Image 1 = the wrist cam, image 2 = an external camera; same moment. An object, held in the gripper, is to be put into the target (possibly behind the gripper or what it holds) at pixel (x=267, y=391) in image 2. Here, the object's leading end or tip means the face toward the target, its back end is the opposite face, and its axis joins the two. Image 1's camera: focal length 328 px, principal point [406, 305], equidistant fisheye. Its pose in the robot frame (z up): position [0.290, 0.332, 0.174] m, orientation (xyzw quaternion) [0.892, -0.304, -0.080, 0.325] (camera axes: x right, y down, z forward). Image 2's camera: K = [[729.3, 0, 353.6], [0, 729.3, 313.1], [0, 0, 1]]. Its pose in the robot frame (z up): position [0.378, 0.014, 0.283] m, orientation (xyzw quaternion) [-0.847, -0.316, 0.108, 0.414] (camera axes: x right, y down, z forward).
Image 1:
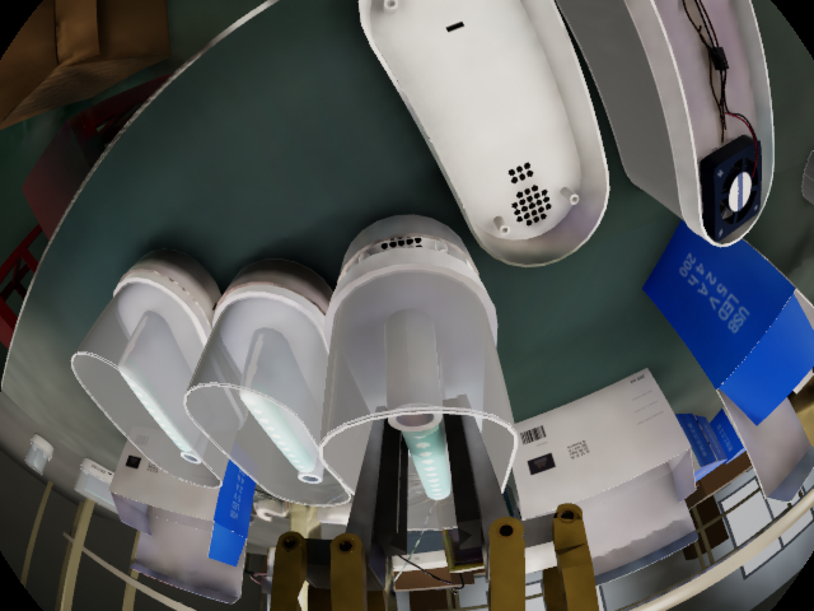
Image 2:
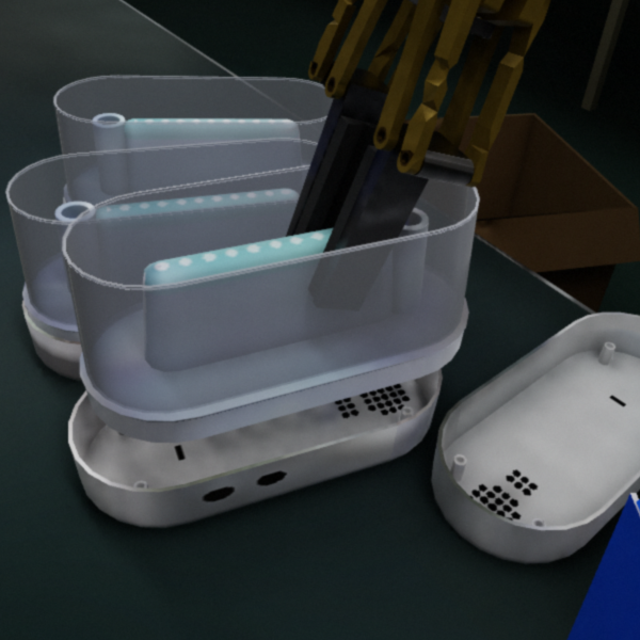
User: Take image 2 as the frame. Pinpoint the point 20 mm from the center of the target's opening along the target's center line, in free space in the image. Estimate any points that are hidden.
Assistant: [267, 360]
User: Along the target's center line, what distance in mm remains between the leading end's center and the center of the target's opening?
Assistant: 23.6 mm
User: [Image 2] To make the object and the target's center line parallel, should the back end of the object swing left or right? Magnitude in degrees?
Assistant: right, 1°
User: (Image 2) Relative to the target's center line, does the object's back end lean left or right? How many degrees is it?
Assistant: left, 1°
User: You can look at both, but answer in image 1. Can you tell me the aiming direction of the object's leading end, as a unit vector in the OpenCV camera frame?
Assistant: [-0.04, -0.65, 0.76]
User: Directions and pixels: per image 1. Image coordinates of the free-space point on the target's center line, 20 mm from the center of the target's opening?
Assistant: [424, 381]
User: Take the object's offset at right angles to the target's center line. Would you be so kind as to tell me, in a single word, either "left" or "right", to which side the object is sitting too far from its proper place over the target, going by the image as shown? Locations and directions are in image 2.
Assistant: right
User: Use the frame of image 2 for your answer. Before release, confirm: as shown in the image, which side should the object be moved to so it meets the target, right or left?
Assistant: Left
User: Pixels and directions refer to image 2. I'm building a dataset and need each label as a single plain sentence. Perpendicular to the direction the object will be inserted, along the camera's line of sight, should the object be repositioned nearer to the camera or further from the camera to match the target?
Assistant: It should be repositioned nearer to the camera.
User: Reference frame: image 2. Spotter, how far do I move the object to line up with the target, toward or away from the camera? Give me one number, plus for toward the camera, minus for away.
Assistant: +3.2 mm
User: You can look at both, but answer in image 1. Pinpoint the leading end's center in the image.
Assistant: [422, 376]
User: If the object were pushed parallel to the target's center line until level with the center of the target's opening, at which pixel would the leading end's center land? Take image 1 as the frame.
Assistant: [419, 348]
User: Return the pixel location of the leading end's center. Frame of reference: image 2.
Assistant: [286, 350]
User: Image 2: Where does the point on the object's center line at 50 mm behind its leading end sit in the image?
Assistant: [286, 261]
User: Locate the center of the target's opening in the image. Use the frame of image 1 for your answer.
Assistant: [421, 357]
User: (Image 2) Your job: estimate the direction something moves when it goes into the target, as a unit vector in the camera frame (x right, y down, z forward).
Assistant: [-0.08, 0.77, 0.63]
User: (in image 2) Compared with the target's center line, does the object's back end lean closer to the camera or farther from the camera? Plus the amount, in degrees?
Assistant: farther, 1°
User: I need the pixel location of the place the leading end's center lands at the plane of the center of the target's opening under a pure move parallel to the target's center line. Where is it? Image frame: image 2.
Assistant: [285, 386]
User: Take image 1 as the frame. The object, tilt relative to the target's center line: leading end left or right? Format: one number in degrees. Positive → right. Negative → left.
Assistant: 1
